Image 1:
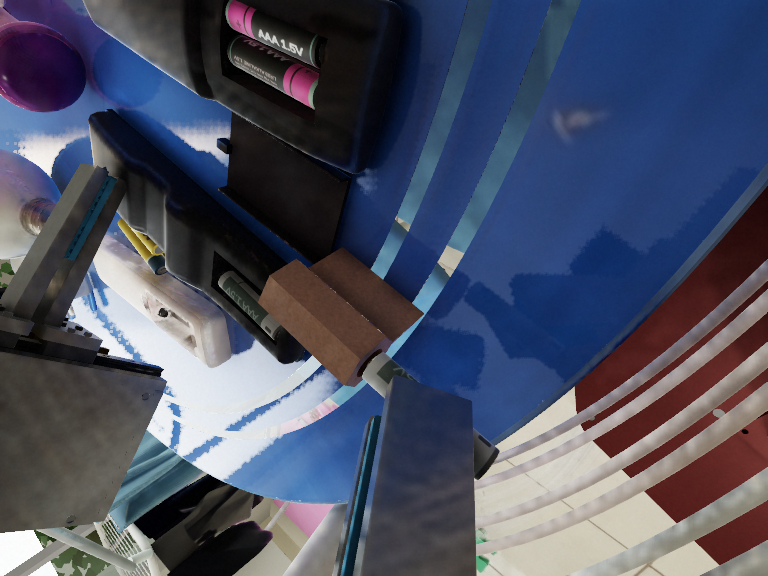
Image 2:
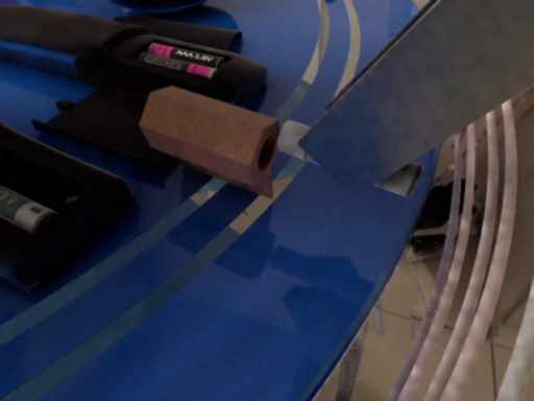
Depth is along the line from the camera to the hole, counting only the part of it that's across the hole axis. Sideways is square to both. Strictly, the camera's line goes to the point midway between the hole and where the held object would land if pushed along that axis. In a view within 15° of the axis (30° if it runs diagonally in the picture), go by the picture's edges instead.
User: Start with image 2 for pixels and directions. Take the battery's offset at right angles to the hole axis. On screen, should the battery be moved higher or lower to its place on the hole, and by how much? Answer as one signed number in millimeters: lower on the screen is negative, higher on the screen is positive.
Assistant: -7.3 mm

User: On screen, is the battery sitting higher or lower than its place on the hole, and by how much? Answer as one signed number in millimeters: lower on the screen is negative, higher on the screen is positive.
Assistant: +7.3 mm

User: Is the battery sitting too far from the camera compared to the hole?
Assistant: Yes

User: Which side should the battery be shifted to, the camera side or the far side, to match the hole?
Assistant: The camera side, 1.6 mm.

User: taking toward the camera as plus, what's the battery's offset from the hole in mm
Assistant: -1.6 mm
